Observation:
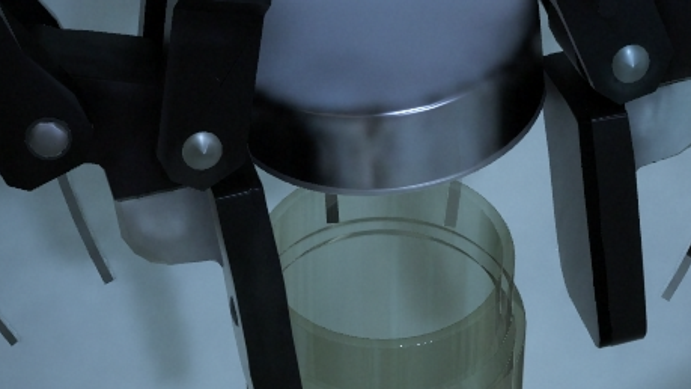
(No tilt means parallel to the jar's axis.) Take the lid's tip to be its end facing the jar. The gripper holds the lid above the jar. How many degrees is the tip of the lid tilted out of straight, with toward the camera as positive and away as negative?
+4.5°
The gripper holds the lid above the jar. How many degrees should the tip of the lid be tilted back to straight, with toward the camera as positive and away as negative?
-4.5°
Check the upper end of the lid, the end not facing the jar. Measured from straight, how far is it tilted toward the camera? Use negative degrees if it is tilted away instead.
-4.5°
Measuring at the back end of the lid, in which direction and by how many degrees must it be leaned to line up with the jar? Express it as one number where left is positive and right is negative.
-6.1°
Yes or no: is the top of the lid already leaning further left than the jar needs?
yes
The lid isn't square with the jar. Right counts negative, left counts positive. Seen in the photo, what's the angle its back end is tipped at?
6.1°
